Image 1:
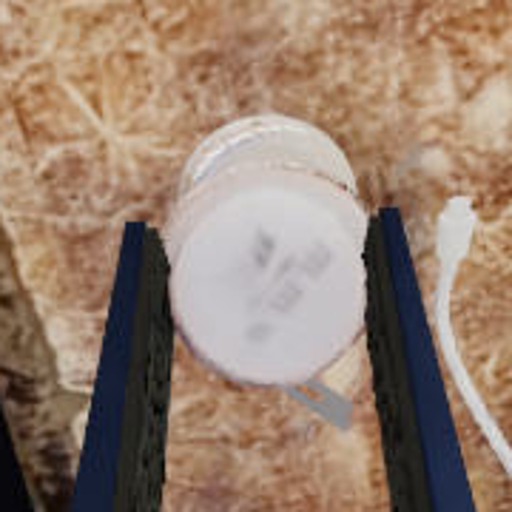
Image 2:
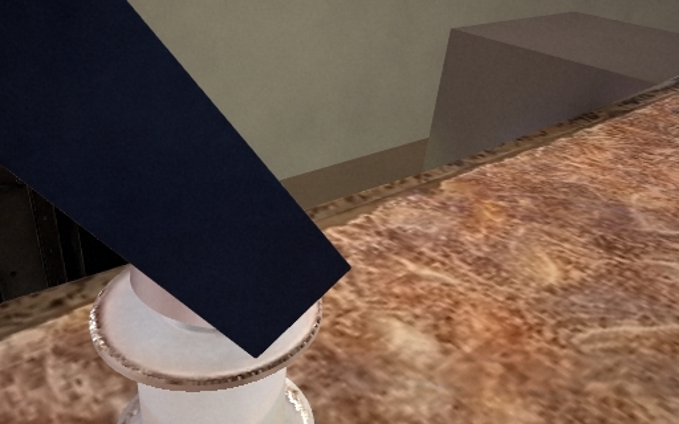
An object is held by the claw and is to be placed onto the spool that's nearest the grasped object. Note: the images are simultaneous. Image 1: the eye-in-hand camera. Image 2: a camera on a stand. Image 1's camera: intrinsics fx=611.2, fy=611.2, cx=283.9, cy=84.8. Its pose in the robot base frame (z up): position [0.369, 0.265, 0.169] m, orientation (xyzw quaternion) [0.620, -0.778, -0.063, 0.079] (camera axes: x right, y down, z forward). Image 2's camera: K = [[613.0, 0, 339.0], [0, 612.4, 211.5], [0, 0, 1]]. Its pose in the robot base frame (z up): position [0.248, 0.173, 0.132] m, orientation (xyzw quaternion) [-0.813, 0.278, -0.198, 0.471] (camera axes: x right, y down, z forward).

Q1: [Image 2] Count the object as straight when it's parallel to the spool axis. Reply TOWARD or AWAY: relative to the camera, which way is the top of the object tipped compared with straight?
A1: AWAY

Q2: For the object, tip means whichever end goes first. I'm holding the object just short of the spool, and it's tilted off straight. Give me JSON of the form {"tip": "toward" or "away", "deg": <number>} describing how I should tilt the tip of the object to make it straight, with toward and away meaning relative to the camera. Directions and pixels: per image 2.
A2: {"tip": "away", "deg": 4.5}

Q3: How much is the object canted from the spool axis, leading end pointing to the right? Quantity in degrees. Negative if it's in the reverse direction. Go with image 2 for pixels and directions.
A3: -9.3

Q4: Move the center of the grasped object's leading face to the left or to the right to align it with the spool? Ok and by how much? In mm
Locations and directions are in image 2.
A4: Left, 2.2 mm

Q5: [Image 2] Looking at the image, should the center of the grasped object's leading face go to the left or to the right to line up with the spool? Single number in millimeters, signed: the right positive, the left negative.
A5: -2.2

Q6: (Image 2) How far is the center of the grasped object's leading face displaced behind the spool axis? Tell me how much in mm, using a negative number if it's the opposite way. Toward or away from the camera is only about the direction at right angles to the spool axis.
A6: 1.4

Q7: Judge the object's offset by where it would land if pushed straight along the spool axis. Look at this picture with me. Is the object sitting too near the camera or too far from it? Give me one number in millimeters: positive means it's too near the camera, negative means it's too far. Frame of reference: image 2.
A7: -1.4 mm
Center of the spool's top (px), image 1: [271, 274]
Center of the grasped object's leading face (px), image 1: [268, 275]
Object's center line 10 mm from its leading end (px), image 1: [267, 292]
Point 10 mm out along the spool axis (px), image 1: [272, 299]
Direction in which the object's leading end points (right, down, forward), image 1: [-0.01, -0.02, 1.00]
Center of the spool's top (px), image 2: [210, 302]
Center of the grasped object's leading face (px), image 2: [218, 280]
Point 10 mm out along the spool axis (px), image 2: [208, 266]
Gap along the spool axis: 5.0 mm
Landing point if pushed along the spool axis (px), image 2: [219, 297]
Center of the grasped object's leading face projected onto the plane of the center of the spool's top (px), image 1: [268, 264]

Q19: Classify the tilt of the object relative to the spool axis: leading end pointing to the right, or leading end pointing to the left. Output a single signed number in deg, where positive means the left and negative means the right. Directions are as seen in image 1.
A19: -1.4

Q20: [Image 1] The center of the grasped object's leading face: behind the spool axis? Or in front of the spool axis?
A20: In front
